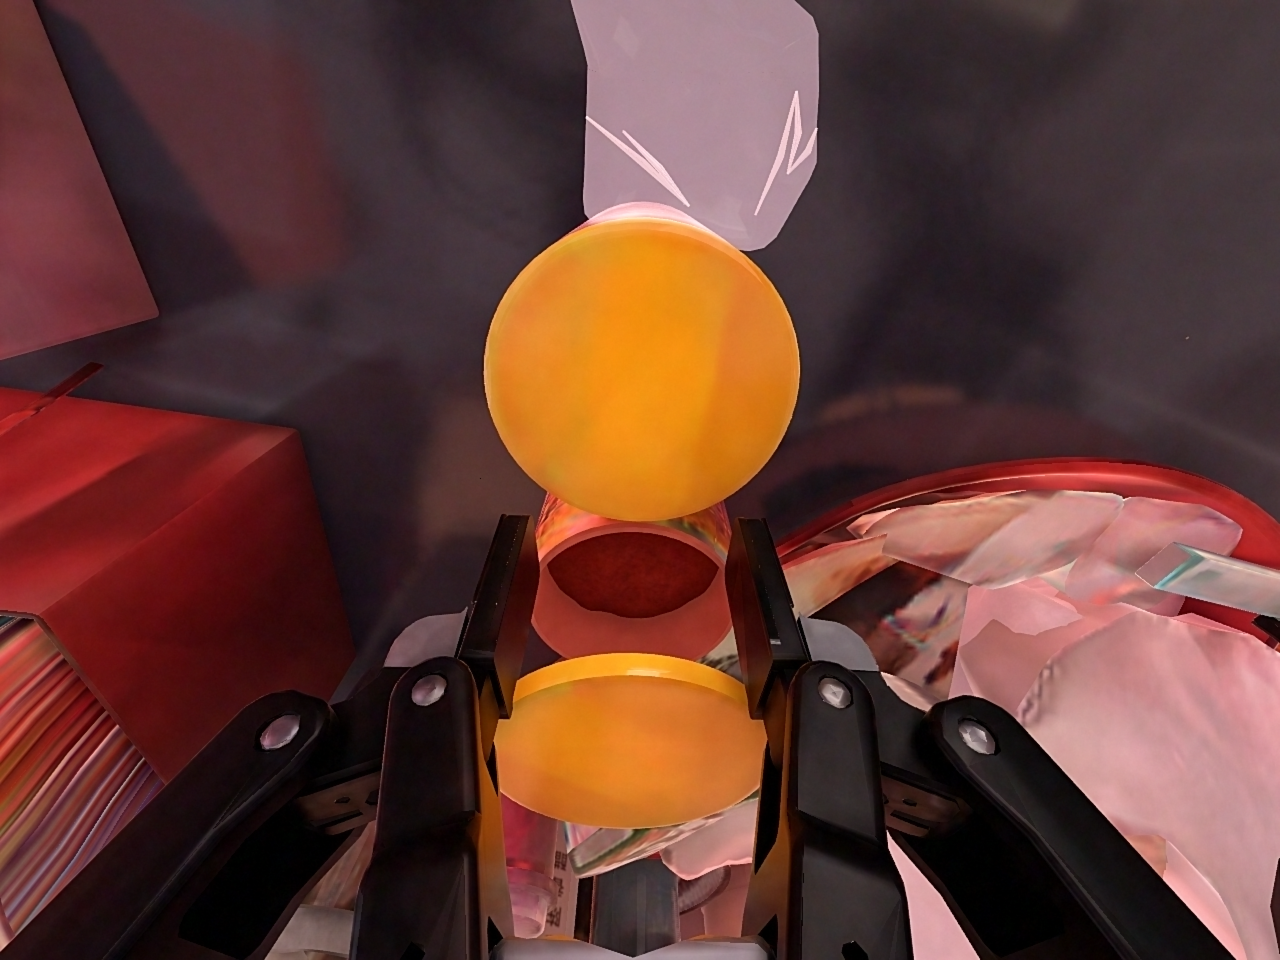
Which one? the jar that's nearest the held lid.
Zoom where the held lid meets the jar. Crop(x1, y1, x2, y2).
crop(400, 450, 850, 900)
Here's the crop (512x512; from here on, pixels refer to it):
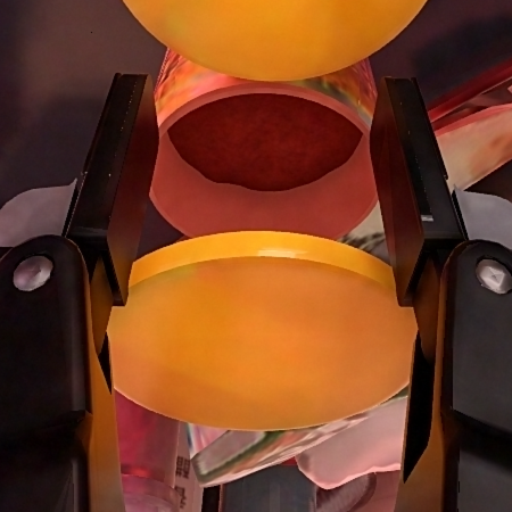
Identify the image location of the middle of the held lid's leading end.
[259, 335]
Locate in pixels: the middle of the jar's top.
[264, 182]
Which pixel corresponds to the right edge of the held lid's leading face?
[421, 336]
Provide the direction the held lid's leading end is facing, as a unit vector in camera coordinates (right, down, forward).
[-0.01, -0.54, 0.84]
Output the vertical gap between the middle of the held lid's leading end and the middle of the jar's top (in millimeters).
35.9 mm
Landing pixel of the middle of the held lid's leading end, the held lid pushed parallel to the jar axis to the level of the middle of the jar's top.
[263, 195]
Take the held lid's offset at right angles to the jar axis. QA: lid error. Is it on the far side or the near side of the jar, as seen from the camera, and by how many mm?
Far side, 4.9 mm
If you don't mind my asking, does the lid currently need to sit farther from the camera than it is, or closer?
closer
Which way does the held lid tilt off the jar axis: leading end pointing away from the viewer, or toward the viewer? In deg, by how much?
0°
